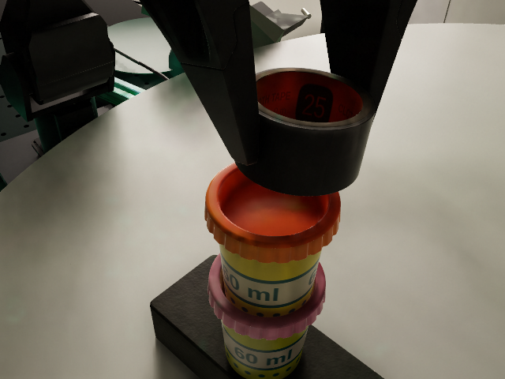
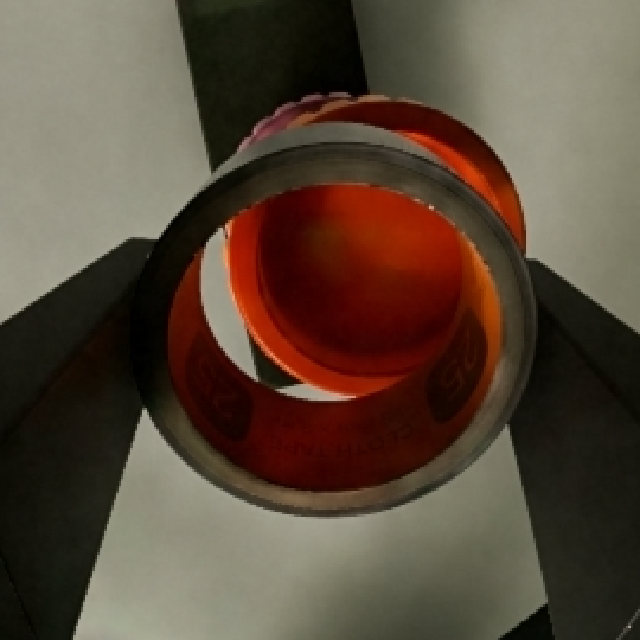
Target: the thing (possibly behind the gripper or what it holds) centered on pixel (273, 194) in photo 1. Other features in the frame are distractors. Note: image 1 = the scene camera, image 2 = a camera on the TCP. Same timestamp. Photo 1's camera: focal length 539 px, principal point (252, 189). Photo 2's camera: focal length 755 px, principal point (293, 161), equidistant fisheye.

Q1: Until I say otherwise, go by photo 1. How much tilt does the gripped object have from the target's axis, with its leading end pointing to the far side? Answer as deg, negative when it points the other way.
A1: -6

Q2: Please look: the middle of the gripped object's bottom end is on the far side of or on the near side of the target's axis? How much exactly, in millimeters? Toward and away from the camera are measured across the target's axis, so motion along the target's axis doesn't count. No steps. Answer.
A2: 7 mm to the far side

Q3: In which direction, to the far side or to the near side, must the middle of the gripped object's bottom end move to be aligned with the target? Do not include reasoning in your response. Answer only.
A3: near side

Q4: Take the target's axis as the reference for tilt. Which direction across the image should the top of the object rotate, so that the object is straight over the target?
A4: Left
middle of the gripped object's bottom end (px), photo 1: (296, 158)
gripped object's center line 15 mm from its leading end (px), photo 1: (302, 122)
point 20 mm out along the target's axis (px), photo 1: (275, 151)
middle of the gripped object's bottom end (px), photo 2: (332, 282)
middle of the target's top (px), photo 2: (385, 257)
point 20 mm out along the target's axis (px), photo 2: (418, 290)
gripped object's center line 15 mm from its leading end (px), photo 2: (335, 318)
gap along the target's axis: 12 mm
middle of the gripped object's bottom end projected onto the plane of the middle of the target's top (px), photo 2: (320, 263)
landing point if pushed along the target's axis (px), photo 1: (293, 183)
